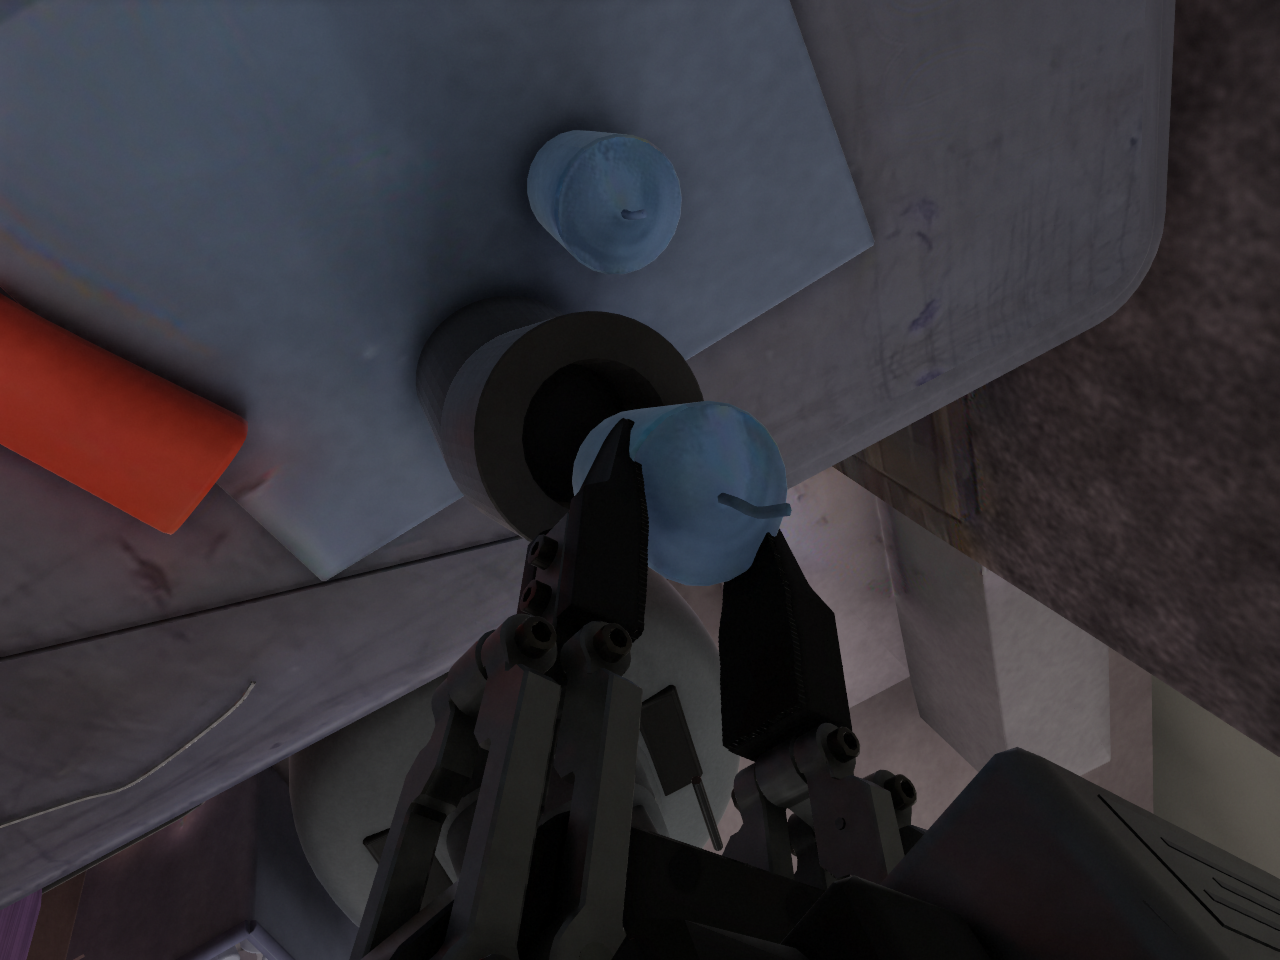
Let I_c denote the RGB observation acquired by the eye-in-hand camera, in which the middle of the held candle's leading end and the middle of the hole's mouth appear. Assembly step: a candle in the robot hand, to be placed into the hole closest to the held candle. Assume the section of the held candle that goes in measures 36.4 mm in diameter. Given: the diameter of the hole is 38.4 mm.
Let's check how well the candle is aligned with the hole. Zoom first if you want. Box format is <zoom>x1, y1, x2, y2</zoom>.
<zoom>450, 260, 870, 680</zoom>
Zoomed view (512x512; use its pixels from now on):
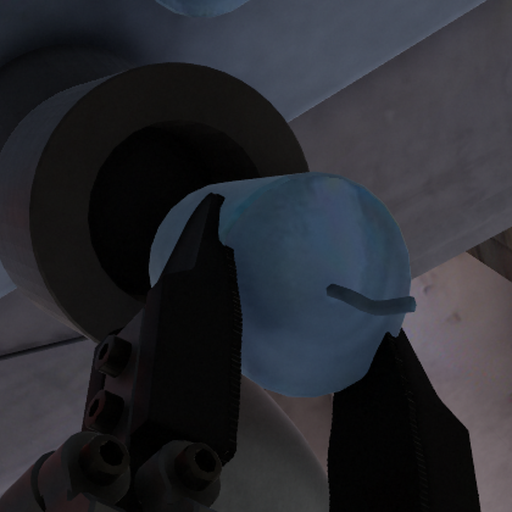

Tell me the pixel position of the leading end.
(224, 264)

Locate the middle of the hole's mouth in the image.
(181, 215)

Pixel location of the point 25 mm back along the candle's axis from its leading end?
(276, 277)

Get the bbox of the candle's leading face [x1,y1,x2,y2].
[146, 183, 297, 345]

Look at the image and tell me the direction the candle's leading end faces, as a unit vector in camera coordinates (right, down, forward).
[-0.39, -0.09, 0.92]

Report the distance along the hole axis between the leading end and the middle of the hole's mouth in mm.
3.7 mm

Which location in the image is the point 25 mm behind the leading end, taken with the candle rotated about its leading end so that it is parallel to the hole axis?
(276, 276)

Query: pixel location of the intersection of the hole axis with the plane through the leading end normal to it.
(187, 216)

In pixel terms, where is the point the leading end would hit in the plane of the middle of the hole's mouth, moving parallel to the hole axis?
(217, 263)

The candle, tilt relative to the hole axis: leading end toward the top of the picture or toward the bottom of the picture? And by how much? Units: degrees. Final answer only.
0°

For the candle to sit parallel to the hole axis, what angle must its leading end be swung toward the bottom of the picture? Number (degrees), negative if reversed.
0

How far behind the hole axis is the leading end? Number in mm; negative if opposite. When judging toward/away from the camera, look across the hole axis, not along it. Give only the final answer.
9.7

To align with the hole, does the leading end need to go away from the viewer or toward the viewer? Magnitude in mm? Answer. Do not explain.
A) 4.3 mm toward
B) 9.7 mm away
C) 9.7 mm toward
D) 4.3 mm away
C

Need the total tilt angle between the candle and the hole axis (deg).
0°
